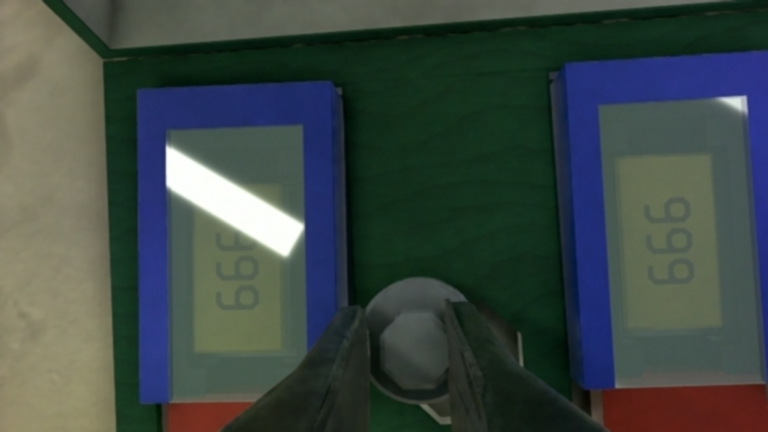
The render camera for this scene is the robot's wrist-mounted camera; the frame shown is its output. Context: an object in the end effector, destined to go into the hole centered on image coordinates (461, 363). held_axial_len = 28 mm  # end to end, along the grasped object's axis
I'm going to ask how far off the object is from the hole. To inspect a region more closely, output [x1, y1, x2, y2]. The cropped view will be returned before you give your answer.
[280, 102, 610, 432]
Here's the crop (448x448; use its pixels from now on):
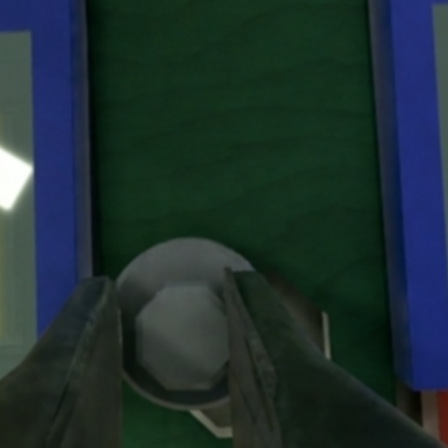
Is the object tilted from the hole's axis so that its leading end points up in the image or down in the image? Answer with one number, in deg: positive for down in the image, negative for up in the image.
0
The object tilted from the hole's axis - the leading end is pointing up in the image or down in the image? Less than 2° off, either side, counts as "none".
none
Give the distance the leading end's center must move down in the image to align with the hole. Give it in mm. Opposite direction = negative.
8.0
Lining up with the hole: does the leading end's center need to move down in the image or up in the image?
down
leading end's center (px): (190, 316)
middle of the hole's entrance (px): (247, 354)
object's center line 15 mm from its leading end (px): (188, 327)
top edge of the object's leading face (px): (190, 236)
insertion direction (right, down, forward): [0.07, 0.05, 1.00]
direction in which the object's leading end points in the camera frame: [0.07, 0.05, 1.00]
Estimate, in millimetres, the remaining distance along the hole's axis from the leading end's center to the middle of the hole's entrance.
Can't tell exactly when looking along the axis: roughly 0 to 17 mm. A look from the side would help.
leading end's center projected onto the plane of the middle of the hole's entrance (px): (192, 308)
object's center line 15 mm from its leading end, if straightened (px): (188, 327)
